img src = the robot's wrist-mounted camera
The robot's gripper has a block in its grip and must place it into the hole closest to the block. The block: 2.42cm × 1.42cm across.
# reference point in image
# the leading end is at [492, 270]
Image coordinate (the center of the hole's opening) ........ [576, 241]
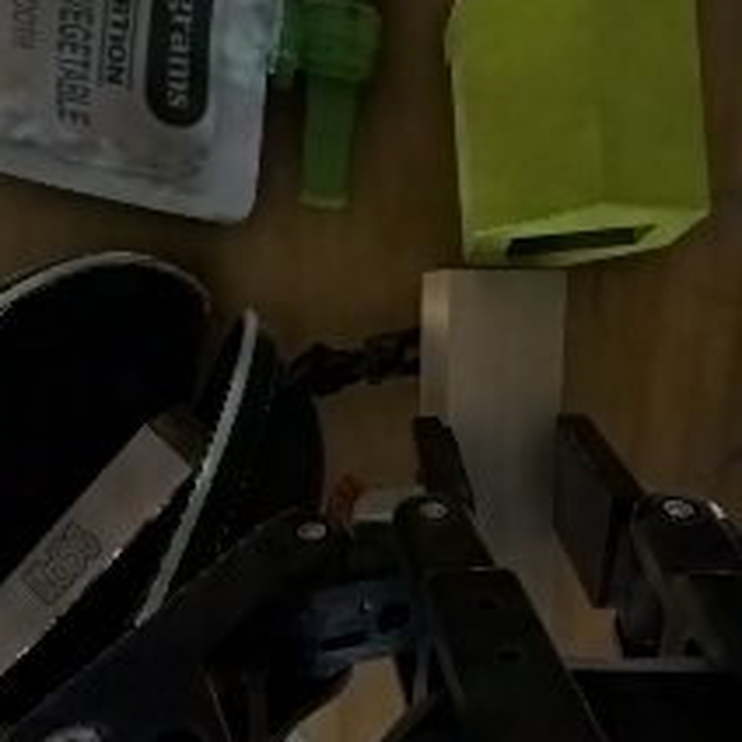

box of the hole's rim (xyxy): [503, 223, 658, 257]
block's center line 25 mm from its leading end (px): [488, 397]
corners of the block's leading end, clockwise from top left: [422, 272], [449, 268], [567, 269], [531, 272]
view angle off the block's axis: 88°
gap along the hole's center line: 2.7 mm
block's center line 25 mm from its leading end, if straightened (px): [501, 397]
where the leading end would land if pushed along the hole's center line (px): [492, 257]
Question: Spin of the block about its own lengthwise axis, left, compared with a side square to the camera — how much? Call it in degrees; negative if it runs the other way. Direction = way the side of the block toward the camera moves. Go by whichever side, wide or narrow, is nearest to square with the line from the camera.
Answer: -26
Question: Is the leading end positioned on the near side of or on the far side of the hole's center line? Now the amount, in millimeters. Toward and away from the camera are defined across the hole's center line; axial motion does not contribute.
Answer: Unclear from this view: somewhere between 0.0 mm and 12.0 mm to the far side. A closer look or another angle would help.
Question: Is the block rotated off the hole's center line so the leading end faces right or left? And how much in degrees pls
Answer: right, 6°
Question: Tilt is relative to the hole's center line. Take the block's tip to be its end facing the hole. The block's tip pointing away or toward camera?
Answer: toward
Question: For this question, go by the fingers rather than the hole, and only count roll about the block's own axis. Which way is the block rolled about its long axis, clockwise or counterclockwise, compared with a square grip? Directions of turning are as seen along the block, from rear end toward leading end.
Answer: clockwise
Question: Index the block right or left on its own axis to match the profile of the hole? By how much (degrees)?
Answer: left, 20°
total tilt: 11°
